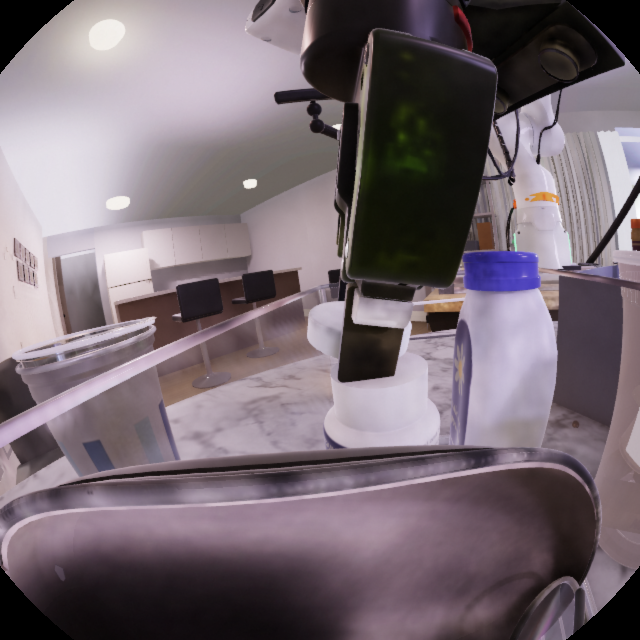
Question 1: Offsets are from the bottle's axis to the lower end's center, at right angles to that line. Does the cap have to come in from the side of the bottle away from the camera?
Yes
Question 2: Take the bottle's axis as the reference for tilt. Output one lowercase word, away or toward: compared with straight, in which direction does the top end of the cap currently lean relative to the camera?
toward
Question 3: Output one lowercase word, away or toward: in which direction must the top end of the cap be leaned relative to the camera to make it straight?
away
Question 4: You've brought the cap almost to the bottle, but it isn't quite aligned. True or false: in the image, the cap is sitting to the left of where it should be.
True
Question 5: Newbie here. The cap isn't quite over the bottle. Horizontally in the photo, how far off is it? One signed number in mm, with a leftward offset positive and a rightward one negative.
+8 mm
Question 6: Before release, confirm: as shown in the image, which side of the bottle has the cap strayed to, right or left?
Left
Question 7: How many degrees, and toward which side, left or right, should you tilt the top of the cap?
13 degrees, left
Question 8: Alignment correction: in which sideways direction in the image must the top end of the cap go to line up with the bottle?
Left
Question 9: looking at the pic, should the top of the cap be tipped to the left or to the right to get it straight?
left
